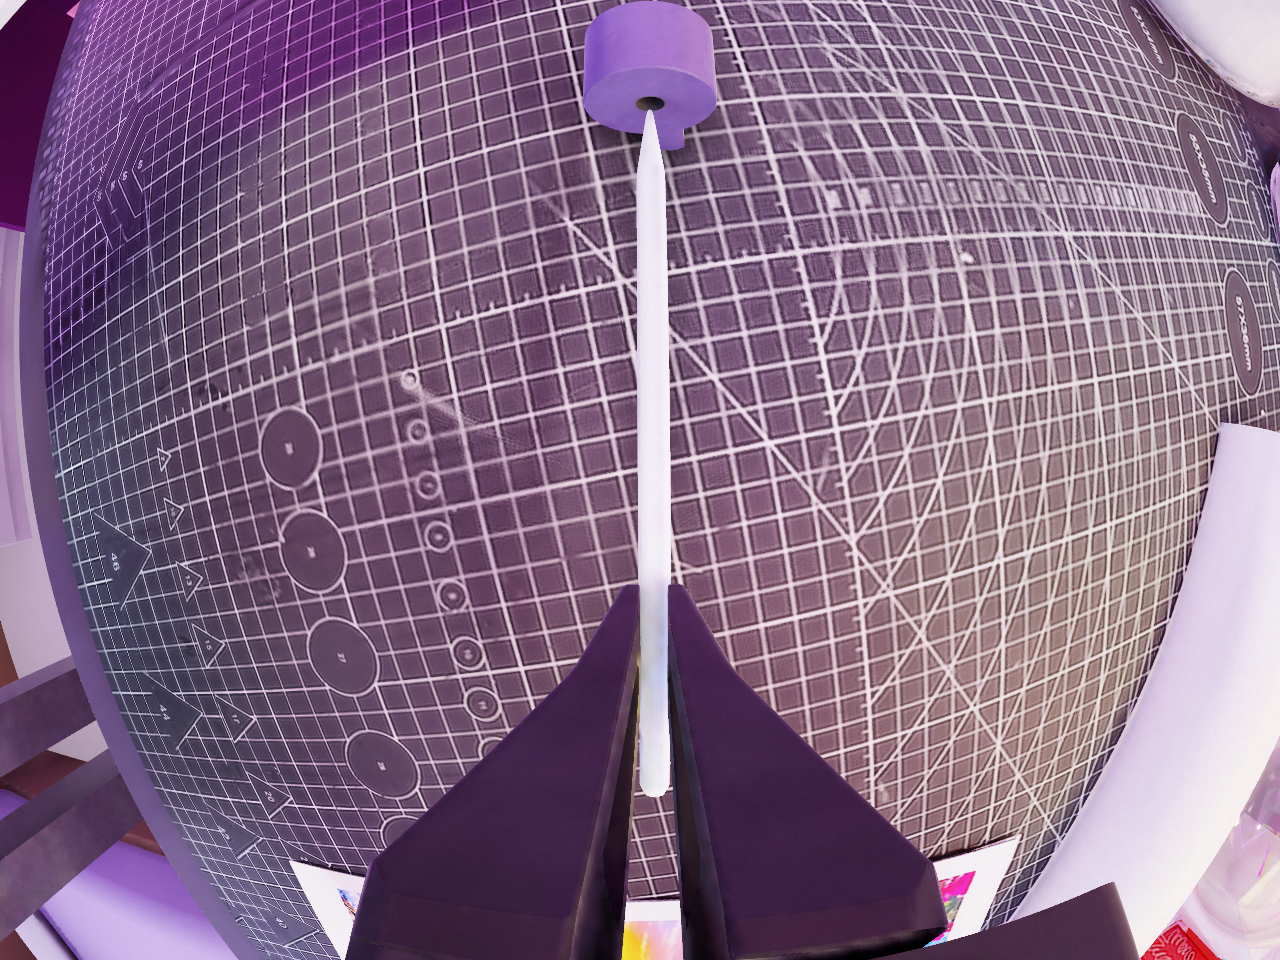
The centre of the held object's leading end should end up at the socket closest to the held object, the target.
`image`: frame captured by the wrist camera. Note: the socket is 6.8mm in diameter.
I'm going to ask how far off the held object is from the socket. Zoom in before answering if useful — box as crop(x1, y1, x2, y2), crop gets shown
crop(580, 60, 720, 200)
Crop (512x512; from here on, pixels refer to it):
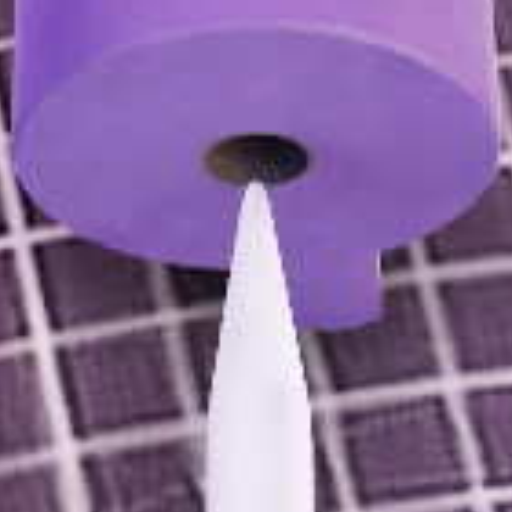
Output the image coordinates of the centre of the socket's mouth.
(257, 160)
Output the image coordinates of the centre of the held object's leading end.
(255, 185)
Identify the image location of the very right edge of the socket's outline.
(309, 160)
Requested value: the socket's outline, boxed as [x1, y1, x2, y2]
[205, 133, 308, 186]
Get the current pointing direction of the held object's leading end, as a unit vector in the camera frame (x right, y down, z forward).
[-0.01, -1.00, 0.01]
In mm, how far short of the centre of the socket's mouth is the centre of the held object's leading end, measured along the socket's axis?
3.0 mm
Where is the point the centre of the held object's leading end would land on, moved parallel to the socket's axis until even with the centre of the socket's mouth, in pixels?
(254, 148)
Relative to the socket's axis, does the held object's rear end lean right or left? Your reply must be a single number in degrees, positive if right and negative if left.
-0.1
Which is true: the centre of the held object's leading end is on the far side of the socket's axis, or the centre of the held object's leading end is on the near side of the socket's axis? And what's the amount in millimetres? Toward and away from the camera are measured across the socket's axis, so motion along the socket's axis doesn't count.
1.6 mm to the near side
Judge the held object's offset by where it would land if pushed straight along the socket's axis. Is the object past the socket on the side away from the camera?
No
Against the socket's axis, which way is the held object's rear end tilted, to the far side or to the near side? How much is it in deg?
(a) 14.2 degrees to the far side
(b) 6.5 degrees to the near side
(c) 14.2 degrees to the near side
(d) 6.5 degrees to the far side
b
